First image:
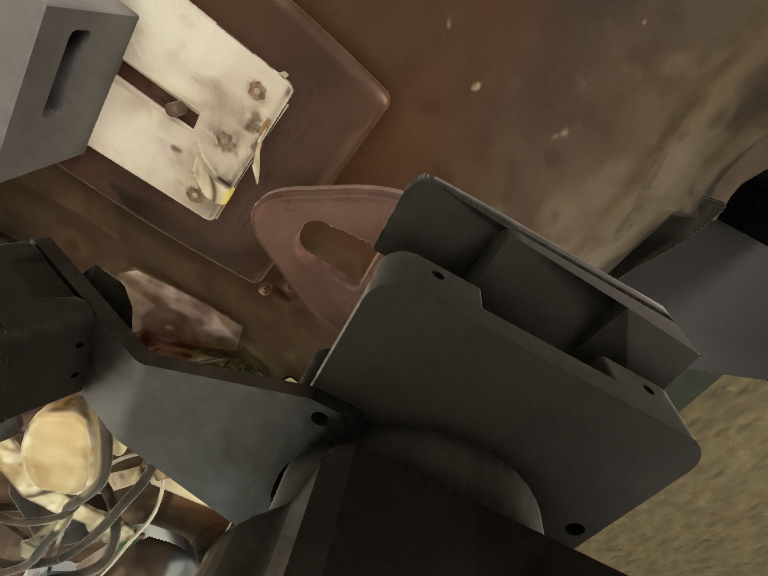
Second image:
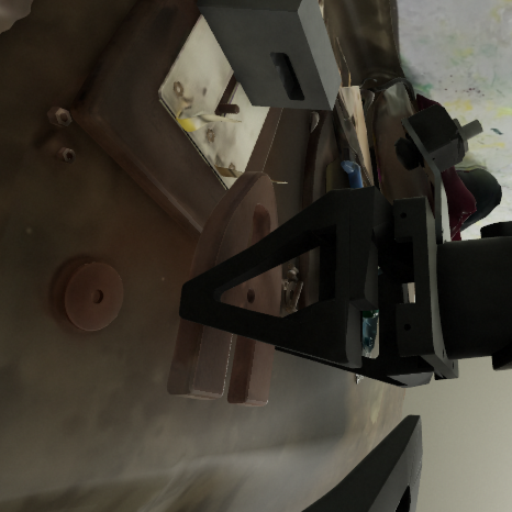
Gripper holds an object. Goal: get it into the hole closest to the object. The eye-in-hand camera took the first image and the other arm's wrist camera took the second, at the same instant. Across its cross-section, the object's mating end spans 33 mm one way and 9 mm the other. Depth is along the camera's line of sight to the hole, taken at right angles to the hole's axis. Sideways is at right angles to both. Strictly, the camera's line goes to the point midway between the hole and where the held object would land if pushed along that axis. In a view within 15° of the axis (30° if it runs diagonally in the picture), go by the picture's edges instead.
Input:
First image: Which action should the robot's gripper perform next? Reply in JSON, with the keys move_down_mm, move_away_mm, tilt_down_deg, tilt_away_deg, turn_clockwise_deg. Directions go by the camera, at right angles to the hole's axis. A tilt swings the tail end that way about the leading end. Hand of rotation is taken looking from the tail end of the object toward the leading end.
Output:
{"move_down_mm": -0.5, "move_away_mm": 4.5, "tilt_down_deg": 7, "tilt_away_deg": 8, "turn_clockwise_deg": 0}
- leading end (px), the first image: (254, 206)
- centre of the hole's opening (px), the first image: (65, 75)
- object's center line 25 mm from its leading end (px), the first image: (311, 236)
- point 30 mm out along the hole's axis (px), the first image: (147, 131)
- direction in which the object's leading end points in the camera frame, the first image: [-0.87, -0.46, -0.17]
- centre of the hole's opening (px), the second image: (288, 77)
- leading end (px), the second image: (260, 174)
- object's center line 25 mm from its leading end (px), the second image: (254, 216)
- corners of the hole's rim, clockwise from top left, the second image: (268, 51), (287, 53), (306, 100), (289, 99)
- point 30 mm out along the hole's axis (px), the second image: (275, 112)
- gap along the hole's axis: 75.6 mm
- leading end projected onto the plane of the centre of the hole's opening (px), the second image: (296, 80)
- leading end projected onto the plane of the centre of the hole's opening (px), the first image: (58, 72)
